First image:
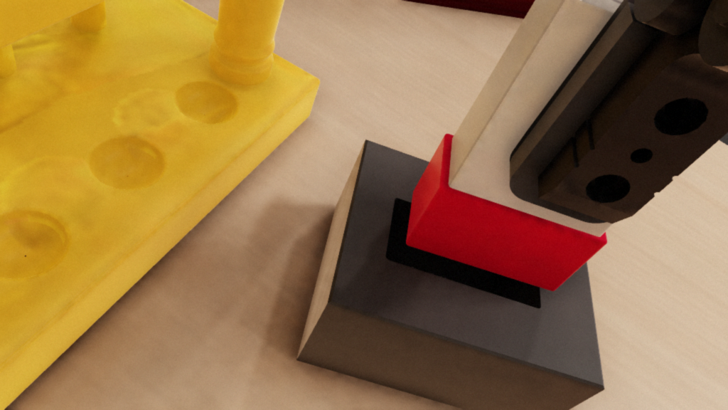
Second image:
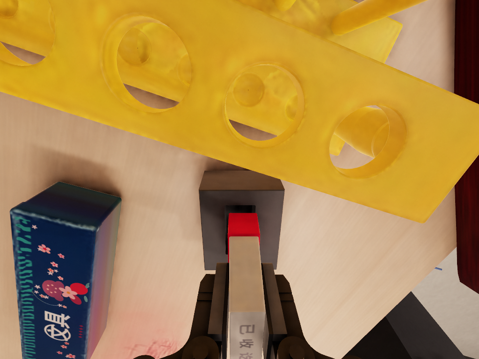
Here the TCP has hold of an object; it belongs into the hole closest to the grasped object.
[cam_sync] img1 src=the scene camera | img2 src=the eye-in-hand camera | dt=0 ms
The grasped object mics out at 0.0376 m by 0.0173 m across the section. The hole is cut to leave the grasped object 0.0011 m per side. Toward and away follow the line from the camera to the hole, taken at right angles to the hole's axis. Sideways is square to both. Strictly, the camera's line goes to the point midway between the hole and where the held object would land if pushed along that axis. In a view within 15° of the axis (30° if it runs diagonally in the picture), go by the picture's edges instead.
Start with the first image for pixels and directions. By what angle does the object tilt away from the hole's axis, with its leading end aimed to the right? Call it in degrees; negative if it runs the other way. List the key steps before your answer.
Leading end at (481,240)
10 mm back along its center line: (500,216)
If it were straight, that would be at (501,216)
The difference has a component of 0.7 px to the left
At about 4.46 px/mm, that's 0.7 / 4.46 = 0.2 mm
Its back end leans asin(0.2 / 10) = 1° that way, so its leading end points to the right
=> +1
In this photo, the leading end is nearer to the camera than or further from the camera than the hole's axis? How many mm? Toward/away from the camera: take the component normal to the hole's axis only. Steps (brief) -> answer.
The first image: leading end at (481,240), hole at (466,251)
The second image: leading end at (242,237), hole at (239,231)
Let g be the gap along the axis, d the offset away from the first image's camera, and s the offset to the right in the first image
s ≈ 1.2 mm
In the first image it looks 4.4 mm out along the axis: 0.7 g + 0.72 d = 4.4
In the second image it looks 1.6 mm across the axis (right is positive): 0.86 d - 0.5 s = 1.6
Solving: g = 3.7 mm, d = 2.6 mm
=> 2.6 mm further
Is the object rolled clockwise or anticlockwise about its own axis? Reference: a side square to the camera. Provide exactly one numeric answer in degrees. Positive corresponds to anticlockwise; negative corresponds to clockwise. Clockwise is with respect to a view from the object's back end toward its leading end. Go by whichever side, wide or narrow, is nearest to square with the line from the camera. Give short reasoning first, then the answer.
Across its leading end, its midline runs from (408,217) to (551,263)
Square to the camera, that would run from (420,193) to (546,290)
So it's rolled about 27° anticlockwise
=> +27
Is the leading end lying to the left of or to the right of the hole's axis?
right
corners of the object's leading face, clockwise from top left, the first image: (412,191), (549,236), (554,293), (404,245)
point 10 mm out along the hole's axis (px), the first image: (485,228)
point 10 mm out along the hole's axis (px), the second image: (240,241)
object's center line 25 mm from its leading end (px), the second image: (243,266)
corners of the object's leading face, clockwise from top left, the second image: (228,212), (257,212), (254,260), (229,260)
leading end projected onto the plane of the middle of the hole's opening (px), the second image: (242,233)
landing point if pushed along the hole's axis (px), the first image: (474,249)
